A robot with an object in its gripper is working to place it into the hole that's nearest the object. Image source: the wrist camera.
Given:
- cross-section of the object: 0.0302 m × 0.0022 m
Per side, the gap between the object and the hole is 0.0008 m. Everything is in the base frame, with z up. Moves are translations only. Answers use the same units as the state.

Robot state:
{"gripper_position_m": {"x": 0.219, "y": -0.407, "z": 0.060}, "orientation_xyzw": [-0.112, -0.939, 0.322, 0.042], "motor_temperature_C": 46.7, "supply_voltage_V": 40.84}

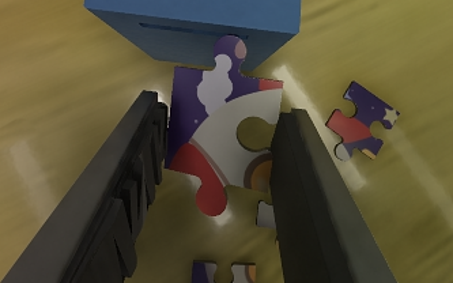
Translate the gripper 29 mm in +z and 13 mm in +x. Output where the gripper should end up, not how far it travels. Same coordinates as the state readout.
{"x": 0.232, "y": -0.407, "z": 0.089}
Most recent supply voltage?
40.84 V
